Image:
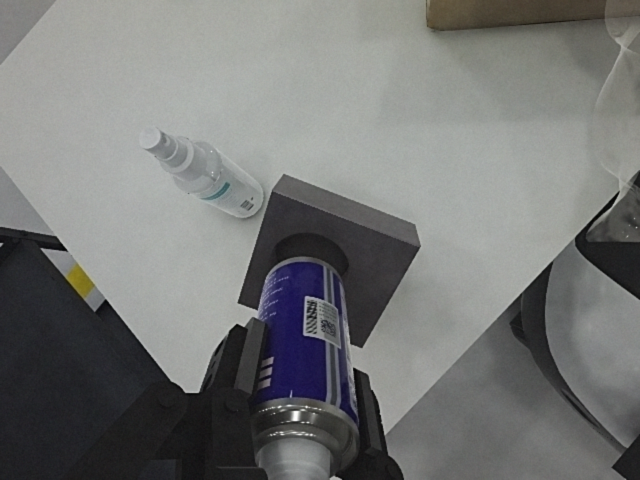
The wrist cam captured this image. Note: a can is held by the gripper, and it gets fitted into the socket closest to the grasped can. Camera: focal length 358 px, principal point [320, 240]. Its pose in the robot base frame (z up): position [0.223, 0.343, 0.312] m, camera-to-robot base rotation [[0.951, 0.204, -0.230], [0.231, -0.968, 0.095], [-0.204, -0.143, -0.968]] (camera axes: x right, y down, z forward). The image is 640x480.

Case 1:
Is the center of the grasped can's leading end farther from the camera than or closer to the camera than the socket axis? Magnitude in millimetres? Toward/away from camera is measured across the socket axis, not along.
farther, 2.1 mm
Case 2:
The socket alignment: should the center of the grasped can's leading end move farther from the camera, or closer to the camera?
closer
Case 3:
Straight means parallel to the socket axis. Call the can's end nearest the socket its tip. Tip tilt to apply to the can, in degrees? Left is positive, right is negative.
-8°
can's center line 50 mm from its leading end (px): [300, 358]
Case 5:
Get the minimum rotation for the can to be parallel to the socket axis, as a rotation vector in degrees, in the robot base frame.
[-1, -6, -4]
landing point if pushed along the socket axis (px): [308, 272]
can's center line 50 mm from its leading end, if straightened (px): [285, 355]
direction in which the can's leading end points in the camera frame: [-0.01, -0.48, 0.88]
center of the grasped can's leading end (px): [303, 289]
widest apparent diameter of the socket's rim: 82 px
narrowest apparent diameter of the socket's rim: 69 px
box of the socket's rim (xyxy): [268, 232, 349, 302]
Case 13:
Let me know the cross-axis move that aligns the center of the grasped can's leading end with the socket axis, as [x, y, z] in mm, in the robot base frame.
[-0.2, 1.8, 1.3]
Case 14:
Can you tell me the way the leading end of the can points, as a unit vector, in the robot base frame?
[-0.31, 0.55, -0.78]
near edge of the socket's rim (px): [318, 234]
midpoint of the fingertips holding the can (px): [300, 366]
